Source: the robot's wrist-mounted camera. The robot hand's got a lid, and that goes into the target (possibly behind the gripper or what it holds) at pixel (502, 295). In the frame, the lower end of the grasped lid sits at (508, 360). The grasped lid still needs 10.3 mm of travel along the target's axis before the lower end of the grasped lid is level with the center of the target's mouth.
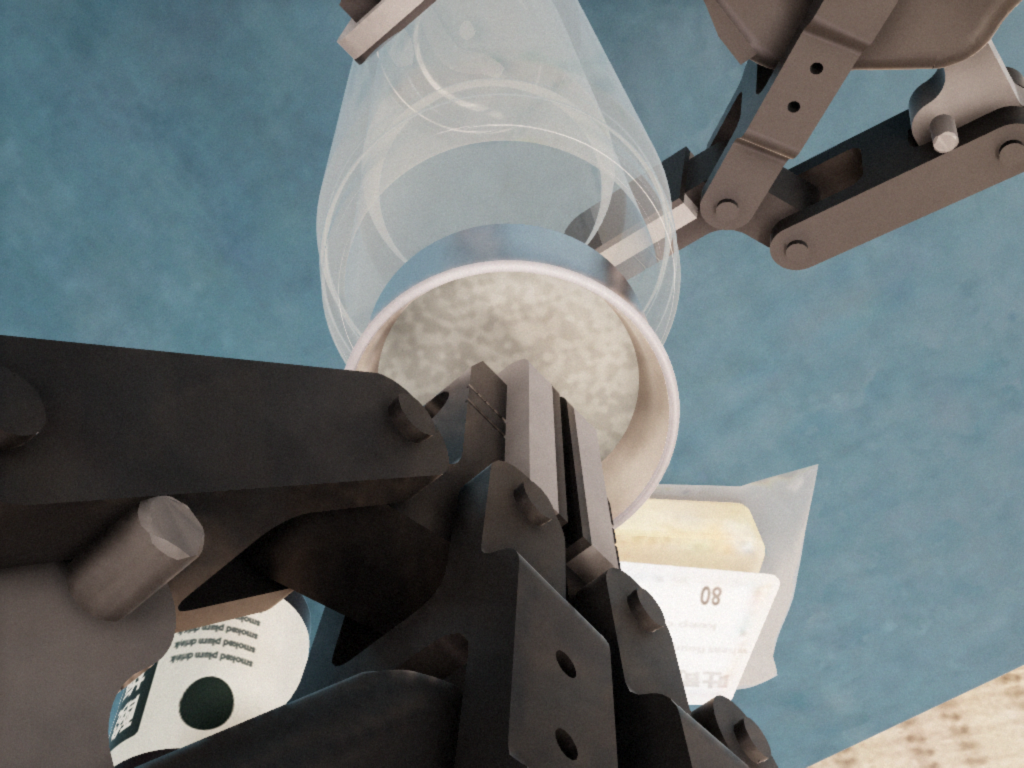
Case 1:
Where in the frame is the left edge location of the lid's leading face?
(367, 376)
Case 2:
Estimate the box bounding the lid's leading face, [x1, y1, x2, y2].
[364, 222, 650, 482]
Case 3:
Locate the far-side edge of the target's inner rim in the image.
(520, 427)
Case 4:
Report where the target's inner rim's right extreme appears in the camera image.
(659, 273)
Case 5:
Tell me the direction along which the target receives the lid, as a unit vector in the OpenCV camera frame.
[-0.07, -0.51, 0.86]
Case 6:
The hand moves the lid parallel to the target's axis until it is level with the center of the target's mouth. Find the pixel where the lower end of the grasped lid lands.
(504, 331)
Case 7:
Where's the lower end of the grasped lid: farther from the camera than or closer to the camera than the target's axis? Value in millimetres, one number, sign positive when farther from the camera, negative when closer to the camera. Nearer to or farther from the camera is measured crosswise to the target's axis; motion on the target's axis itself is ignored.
6.9
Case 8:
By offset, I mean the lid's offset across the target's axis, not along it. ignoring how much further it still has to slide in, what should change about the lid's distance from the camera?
make it closer
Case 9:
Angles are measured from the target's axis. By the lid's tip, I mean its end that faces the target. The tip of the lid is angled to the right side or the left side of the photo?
It is angled to the right side.
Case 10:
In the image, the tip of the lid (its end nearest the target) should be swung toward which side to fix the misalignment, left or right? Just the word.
left
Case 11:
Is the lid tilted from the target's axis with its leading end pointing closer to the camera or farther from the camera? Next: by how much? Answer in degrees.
farther, 4°
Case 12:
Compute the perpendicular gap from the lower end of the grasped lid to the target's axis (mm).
6.9 mm
